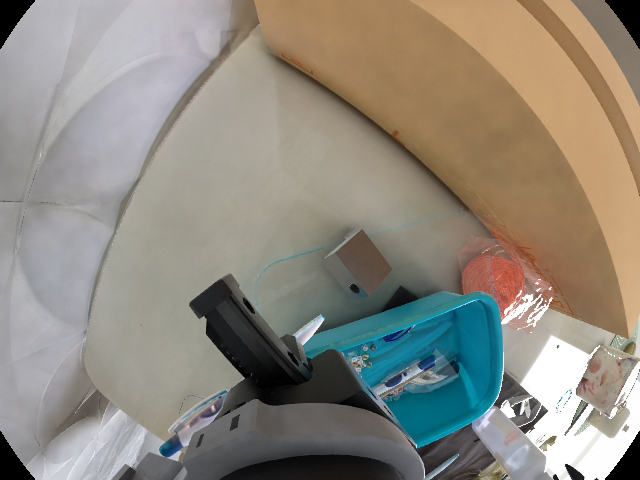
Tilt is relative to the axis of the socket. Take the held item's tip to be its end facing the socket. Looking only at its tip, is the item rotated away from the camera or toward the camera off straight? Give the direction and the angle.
Toward the camera, 2°
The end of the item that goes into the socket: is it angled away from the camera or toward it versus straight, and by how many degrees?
Toward the camera, 2°
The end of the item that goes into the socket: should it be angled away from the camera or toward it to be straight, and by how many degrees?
Away from the camera, 2°
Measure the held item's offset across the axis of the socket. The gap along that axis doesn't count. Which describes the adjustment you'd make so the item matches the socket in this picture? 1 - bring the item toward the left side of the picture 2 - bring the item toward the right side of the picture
2
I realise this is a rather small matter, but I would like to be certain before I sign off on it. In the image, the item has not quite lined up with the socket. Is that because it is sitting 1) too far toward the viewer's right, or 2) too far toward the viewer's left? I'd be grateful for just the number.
2
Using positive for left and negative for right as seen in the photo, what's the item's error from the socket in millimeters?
+1.6 mm
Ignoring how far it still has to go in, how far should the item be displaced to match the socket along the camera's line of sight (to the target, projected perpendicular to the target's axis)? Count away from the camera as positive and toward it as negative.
+3.3 mm
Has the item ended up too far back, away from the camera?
No
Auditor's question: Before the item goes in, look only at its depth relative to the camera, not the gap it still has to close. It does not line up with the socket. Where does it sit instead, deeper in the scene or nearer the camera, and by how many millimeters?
Nearer the camera, 3.3 mm
